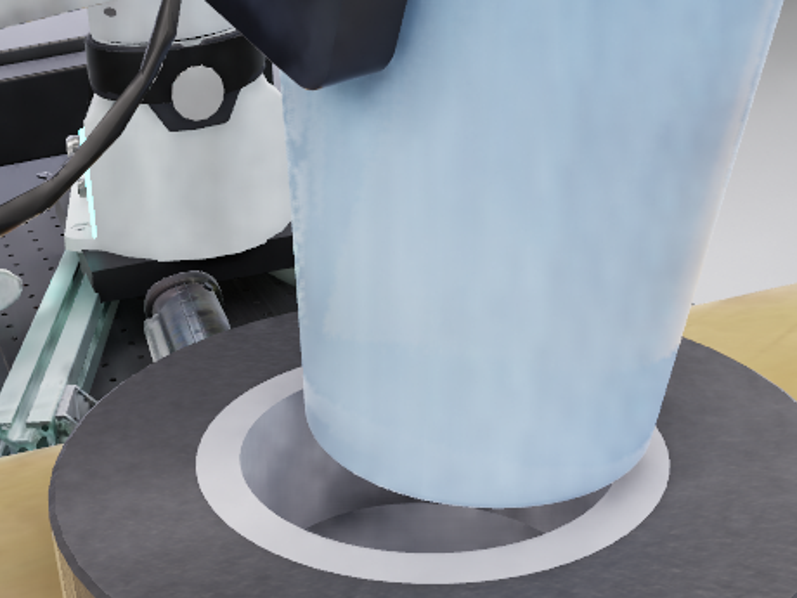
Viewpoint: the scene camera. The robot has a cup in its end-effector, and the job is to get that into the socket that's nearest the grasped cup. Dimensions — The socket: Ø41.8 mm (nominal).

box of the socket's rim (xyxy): [239, 365, 618, 553]
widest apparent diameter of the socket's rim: 379 px
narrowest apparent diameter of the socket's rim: 187 px
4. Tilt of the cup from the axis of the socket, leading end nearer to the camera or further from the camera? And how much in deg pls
1.8 degrees further
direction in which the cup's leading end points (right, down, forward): [0.06, 0.82, 0.56]
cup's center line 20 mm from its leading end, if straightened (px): [478, 251]
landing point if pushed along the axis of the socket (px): [472, 432]
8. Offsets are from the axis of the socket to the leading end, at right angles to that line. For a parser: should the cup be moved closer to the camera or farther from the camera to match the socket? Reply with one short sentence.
It should be moved closer to the camera.
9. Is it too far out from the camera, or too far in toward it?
Too far out from the camera, 3.7 mm.
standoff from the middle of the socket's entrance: 1.9 mm
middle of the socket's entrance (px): [422, 447]
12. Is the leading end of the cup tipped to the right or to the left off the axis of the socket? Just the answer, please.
left
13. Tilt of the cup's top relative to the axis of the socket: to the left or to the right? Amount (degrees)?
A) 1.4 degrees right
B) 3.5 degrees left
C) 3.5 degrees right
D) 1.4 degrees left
C
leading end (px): [472, 417]
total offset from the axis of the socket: 6.6 mm
